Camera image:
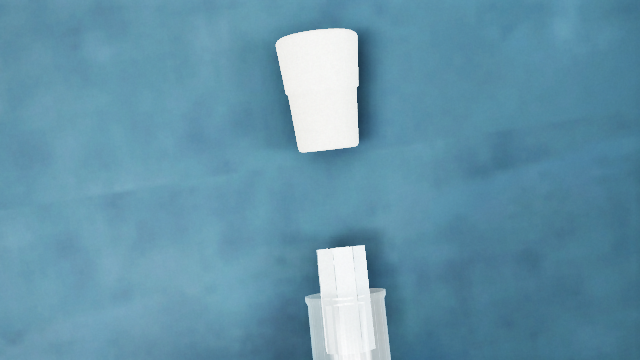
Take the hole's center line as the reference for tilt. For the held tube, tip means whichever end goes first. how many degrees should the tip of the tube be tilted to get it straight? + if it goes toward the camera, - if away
+10°
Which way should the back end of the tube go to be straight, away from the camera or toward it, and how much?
Away from the camera, 10 degrees.
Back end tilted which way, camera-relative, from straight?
Toward the camera.
